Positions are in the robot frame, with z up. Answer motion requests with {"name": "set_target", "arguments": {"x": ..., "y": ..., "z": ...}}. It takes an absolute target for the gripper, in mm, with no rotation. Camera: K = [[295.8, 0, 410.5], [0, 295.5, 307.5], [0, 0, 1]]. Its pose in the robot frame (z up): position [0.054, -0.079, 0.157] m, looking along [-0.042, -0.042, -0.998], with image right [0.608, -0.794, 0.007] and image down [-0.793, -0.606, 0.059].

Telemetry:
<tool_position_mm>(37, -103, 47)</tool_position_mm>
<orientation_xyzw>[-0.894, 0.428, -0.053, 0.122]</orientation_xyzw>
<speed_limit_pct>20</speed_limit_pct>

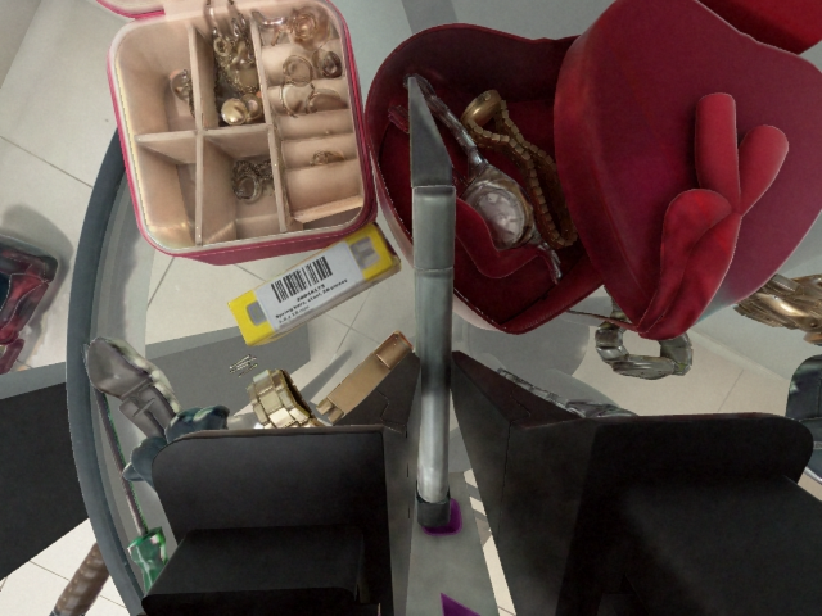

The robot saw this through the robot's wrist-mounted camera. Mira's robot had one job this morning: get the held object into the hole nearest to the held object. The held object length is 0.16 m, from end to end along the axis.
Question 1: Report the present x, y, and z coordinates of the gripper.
(37, -103, 47)
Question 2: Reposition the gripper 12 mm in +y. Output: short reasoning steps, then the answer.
Now at (37, -103, 47)
Move by (0, 12, 0)
x: 37 + 0 = 37
y: -103 + 12 = -91
z: 47 + 0 = 47
=> {"name": "set_target", "arguments": {"x": 37, "y": -91, "z": 47}}
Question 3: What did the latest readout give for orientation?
[-0.894, 0.428, -0.053, 0.122]
